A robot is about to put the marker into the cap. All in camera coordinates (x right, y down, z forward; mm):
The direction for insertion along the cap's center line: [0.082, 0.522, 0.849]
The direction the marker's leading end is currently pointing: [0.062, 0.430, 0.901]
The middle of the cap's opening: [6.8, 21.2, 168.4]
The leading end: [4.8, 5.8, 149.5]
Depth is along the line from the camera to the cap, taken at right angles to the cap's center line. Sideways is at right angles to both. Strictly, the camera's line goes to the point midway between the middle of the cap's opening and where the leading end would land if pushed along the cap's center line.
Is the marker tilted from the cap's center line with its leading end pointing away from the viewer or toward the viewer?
away
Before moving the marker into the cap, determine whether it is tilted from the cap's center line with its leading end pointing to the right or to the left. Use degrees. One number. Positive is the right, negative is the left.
-1
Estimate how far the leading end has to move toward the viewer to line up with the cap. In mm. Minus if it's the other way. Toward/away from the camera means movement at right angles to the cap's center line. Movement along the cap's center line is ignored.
3.2
